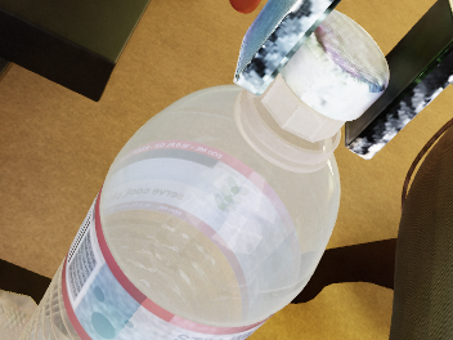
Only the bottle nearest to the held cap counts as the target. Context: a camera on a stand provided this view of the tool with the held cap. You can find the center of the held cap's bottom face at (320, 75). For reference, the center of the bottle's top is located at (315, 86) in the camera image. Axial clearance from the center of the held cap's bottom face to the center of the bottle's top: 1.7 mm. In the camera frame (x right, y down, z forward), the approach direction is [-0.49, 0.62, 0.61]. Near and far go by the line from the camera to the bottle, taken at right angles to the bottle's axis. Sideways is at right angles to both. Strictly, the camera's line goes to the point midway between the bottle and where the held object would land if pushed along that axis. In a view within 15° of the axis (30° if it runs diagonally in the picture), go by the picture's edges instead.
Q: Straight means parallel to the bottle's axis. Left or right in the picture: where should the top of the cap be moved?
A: Left
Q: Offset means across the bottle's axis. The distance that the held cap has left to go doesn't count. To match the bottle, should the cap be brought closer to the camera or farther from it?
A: Closer
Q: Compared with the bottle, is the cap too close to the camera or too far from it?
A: Too far
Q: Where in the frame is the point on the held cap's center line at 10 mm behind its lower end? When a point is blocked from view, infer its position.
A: (346, 47)
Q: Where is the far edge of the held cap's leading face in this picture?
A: (336, 54)
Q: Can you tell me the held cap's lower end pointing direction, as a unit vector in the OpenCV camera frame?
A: [-0.55, 0.57, 0.61]
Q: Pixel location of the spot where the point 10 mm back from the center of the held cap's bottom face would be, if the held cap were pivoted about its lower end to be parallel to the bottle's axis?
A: (343, 45)
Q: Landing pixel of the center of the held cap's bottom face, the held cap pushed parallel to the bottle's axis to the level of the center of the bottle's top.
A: (316, 80)
